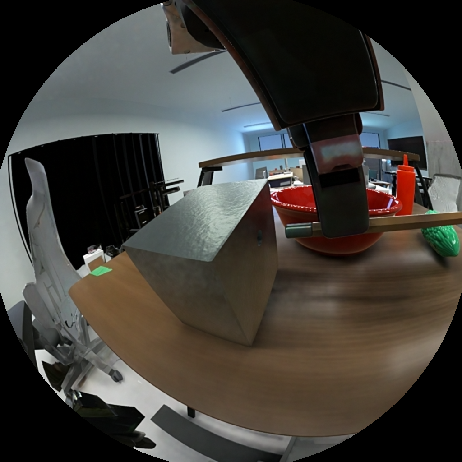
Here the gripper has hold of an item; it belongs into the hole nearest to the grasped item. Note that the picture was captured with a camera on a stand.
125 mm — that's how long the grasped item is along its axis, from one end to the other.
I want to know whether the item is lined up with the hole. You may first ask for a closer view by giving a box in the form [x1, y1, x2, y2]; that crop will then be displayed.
[240, 190, 340, 290]
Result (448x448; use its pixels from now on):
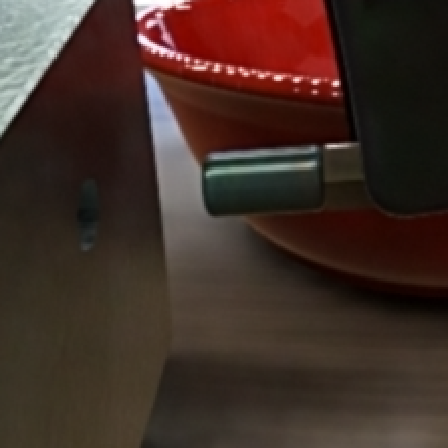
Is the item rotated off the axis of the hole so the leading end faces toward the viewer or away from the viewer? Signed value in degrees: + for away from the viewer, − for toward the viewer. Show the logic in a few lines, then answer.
If it were straight, the item would be seen about 82° from end-on
It's seen about 80° from end-on
Its back end leans 82 - 80 = 2° toward the viewer, so its leading end points away from the viewer
=> +2
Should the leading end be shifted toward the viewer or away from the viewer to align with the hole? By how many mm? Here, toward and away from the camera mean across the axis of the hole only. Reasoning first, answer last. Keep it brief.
Leading end at [205, 186], hole at [88, 214]
Gap along the axis ≈ 11.2 mm
Pushed straight in, it lands at [106, 183]
Its miss has a component of 16.9 px away from the viewer
Scale that way ≈ 2.61 px/mm
Offset = 16.9 / 2.61 = 6.5 mm
=> Toward, 6.5 mm
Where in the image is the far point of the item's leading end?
[211, 187]
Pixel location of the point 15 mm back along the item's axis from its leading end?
[343, 176]
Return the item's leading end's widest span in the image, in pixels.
63 px
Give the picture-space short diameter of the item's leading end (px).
11 px
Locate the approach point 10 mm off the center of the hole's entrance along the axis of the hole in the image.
[183, 218]
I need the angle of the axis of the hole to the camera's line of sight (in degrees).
73°
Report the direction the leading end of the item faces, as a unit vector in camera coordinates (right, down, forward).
[-0.87, 0.07, 0.49]
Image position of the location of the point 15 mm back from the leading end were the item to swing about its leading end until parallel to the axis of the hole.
[343, 190]
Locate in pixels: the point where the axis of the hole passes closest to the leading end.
[195, 218]
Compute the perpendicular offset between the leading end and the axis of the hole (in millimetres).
7.3 mm
